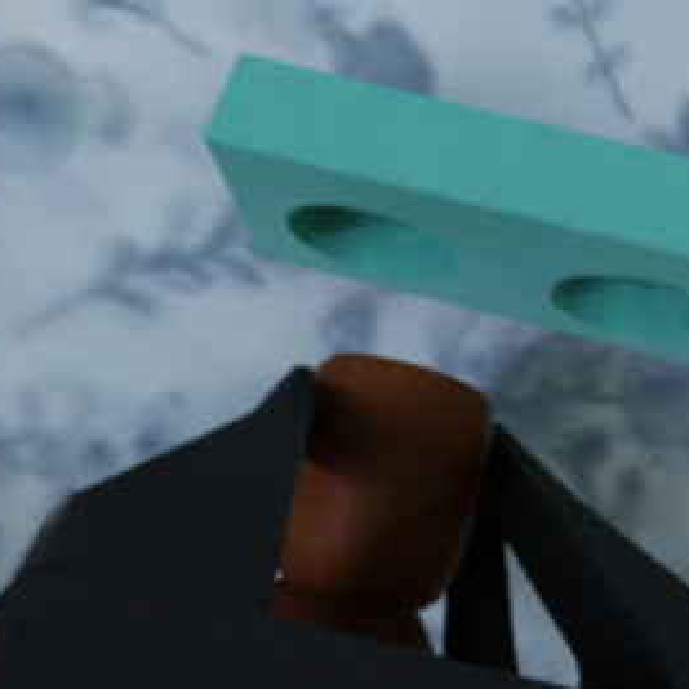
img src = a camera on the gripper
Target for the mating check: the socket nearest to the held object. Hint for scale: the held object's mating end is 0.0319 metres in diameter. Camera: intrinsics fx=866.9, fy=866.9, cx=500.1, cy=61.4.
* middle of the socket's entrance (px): (372, 245)
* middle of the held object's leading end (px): (408, 381)
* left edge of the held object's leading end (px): (323, 357)
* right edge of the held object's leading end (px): (493, 405)
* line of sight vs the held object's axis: 78.9 degrees
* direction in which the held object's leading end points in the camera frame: [0.22, -0.82, 0.53]
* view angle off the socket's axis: 71.7 degrees

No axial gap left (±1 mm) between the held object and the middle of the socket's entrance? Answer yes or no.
no
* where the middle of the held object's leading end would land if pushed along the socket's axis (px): (440, 264)
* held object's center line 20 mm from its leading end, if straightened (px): (373, 508)
